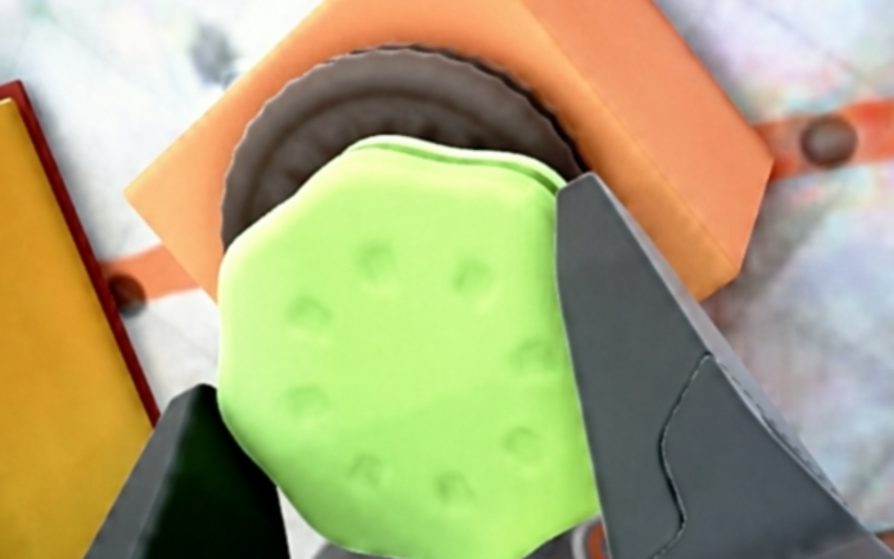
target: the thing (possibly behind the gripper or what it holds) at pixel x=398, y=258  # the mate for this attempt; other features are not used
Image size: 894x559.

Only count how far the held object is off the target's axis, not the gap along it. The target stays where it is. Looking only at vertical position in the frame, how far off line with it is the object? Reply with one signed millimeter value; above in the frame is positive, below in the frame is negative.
-2.9 mm
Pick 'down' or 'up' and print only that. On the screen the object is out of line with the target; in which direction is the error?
down
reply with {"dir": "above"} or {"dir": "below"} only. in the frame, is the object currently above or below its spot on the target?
{"dir": "below"}
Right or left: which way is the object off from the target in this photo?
It's off to the right.
